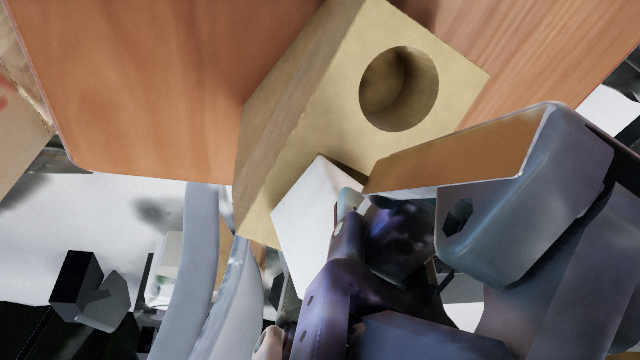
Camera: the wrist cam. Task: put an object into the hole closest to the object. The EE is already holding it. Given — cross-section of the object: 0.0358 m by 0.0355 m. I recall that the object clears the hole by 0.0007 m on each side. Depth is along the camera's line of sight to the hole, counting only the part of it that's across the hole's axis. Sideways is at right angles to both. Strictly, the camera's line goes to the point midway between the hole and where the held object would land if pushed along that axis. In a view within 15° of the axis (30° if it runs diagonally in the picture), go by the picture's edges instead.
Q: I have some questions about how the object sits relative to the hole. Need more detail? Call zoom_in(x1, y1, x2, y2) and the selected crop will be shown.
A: zoom_in(200, 90, 410, 300)
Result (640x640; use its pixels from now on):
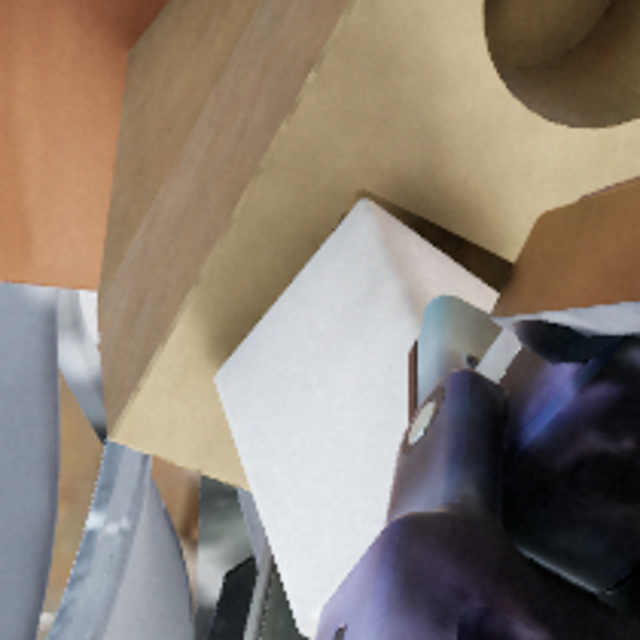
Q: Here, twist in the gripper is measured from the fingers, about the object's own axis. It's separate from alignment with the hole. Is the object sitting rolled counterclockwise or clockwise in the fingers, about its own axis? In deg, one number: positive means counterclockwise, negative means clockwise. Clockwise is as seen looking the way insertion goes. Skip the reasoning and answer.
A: -7.8
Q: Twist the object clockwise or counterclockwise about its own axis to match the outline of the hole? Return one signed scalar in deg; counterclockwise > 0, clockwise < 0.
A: 9.2
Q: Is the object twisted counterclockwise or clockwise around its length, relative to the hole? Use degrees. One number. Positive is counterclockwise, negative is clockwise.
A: -9.2
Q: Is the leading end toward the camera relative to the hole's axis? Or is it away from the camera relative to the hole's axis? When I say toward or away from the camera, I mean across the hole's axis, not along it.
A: toward
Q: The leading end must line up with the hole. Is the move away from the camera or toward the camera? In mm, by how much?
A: away, 2.7 mm
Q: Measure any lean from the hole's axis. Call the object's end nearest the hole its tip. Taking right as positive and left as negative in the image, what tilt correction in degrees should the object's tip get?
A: -3.5°
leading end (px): x=377, y=349
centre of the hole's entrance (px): x=401, y=341
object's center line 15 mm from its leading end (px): x=398, y=401
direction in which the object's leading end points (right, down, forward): [-0.18, -0.42, 0.89]
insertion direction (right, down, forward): [-0.23, -0.39, 0.89]
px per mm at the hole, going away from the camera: 5.7
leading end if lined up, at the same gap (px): x=407, y=350
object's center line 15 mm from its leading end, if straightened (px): x=404, y=398
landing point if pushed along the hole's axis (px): x=372, y=340
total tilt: 3.5°
